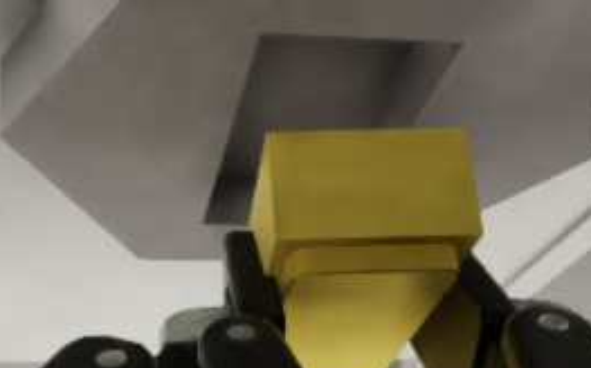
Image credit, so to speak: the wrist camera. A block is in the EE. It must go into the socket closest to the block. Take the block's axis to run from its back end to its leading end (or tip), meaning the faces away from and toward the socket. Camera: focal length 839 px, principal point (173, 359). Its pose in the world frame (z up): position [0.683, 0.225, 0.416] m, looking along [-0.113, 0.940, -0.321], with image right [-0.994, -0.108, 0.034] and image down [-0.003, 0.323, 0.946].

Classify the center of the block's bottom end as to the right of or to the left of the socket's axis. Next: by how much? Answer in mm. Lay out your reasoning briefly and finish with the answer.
Leading end at (329, 225), socket at (310, 149)
Gap along the axis ≈ 21.1 mm
Pushed straight in, it lands at (319, 133)
Its miss has a component of 10.3 px right
Scale that way ≈ 4.94 px/mm
Offset = 10.3 / 4.94 = 2.1 mm
Answer: 2.1 mm right
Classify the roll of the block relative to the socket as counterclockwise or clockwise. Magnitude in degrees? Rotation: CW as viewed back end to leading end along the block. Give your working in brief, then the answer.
Across its leading end, its midline runs from (247, 228) to (410, 223)
Matched to the socket, that would run from (248, 224) to (408, 227)
So it's rolled about 6° counterclockwise
Answer: 6° counterclockwise
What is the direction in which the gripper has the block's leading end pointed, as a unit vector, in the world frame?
[0.00, 0.01, -1.00]
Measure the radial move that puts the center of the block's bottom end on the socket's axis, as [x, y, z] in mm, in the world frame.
[0.2, 5.9, 0.0]
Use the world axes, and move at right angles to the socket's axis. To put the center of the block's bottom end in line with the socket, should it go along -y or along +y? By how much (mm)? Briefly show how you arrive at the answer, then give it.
Move right ≈ -2.1 mm, along [-0.95, -0.32, 0.00]
Move to the far side ≈ 5.5 mm, along [-0.32, 0.95, 0.00]
y: -2.1 × -0.32 + 5.5 × 0.95 = 5.9 mm
Answer: 5.9 mm +y
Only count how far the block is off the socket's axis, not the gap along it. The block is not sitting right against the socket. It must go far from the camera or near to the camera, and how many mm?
Far from the camera, by 5.5 mm.
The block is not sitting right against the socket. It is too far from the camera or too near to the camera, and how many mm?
Too near to the camera, by 5.5 mm.
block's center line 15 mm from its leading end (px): (336, 296)
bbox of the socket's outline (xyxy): [202, 32, 464, 227]
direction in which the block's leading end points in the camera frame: [-0.03, -0.94, 0.33]
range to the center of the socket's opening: 18.4 cm
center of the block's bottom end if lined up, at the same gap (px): (319, 239)
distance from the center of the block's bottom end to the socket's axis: 5.9 mm
